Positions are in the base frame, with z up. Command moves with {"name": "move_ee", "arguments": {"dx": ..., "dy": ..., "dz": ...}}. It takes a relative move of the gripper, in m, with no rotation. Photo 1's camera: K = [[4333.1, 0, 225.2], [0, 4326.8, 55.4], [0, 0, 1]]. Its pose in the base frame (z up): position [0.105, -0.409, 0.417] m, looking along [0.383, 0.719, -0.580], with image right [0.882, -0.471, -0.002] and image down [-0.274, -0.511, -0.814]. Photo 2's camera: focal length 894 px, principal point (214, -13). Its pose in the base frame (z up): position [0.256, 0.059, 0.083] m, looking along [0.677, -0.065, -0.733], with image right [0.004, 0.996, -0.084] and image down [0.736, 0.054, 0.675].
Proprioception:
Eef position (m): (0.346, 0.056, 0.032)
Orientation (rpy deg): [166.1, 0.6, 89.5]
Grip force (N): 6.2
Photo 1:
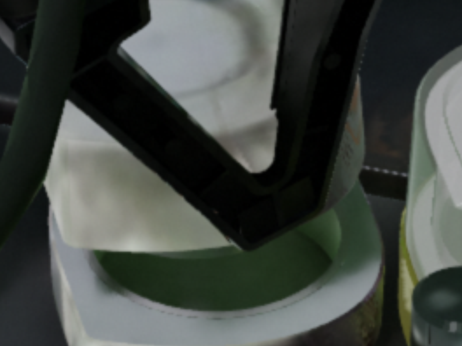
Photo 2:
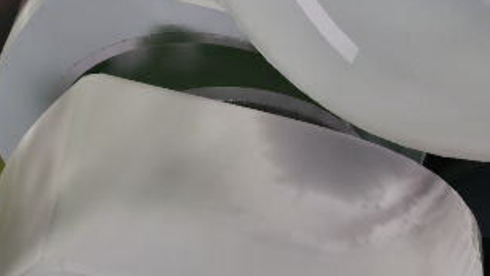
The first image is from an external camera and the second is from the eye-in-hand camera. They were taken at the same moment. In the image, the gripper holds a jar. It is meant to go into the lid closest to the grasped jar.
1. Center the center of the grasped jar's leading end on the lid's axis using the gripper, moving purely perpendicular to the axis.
{"name": "move_ee", "arguments": {"dx": 0.000, "dy": -0.004, "dz": 0.000}}
